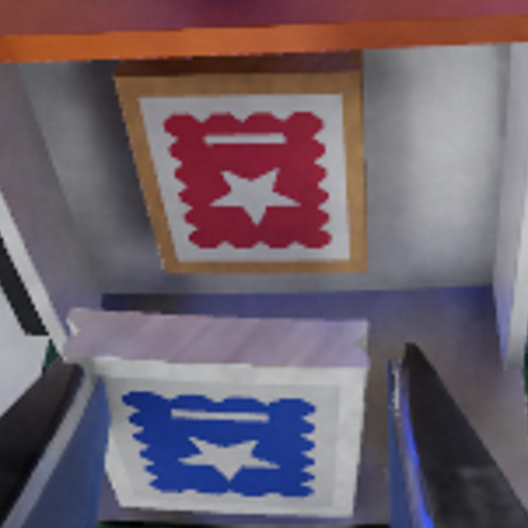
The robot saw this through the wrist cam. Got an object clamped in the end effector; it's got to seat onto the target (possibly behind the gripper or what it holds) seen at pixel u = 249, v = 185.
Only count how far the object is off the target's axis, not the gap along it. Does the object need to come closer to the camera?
Yes.

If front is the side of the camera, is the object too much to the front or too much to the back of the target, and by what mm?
Too much to the back, 4.8 mm.

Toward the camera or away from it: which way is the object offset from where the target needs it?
Away

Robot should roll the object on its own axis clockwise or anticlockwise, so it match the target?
anticlockwise

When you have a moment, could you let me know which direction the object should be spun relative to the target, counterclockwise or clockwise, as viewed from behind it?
Counterclockwise
